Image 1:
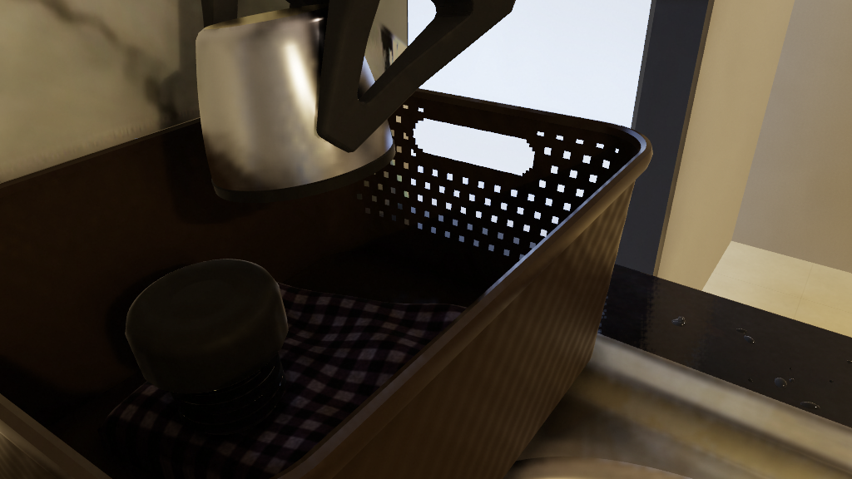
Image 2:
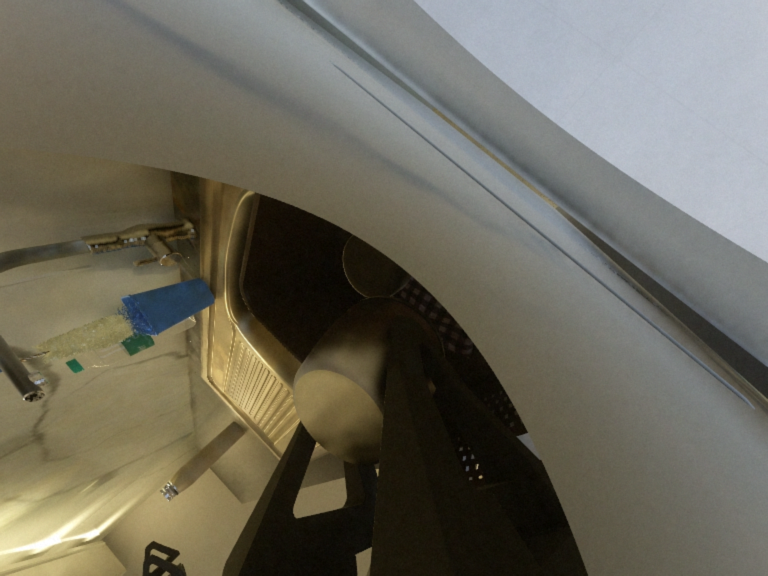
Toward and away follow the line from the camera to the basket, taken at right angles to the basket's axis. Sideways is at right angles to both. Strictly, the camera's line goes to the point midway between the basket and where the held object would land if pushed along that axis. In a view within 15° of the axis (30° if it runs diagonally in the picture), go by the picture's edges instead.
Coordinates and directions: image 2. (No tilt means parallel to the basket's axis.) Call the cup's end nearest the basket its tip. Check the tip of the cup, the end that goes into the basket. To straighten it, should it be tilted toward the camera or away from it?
Toward the camera

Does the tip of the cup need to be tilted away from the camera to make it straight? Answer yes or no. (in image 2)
no

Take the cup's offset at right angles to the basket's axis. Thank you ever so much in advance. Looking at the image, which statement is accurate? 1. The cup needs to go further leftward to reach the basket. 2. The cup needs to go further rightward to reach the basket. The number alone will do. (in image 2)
1

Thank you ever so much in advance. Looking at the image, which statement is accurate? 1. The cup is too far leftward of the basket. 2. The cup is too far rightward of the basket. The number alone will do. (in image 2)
2

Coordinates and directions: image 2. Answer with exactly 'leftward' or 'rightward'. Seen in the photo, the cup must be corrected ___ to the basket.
leftward
